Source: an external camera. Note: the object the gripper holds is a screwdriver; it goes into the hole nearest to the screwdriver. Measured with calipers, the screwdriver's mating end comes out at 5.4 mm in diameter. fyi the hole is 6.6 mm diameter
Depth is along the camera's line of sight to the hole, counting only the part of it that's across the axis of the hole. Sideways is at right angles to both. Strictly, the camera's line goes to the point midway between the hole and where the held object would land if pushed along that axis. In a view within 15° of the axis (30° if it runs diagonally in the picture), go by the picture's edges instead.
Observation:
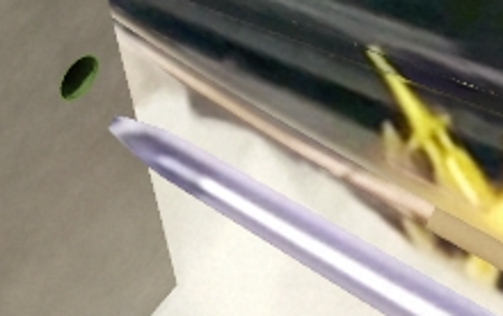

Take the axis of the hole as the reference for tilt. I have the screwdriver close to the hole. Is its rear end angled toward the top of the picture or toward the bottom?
Top
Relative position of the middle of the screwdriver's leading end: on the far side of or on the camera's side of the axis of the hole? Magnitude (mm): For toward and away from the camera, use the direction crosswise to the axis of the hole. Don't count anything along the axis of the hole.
Far side, 4 mm
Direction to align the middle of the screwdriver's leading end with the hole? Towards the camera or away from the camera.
Towards
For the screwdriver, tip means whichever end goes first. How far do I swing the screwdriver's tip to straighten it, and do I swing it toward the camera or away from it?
11°, away from the camera
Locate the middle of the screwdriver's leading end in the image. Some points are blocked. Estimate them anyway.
(113, 122)
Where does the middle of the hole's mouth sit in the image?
(79, 77)
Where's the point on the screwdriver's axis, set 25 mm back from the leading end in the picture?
(317, 242)
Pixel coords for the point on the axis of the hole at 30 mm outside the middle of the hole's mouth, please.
(294, 253)
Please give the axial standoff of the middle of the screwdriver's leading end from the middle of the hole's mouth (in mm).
5 mm
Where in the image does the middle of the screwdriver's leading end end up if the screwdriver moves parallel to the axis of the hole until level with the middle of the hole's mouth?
(85, 98)
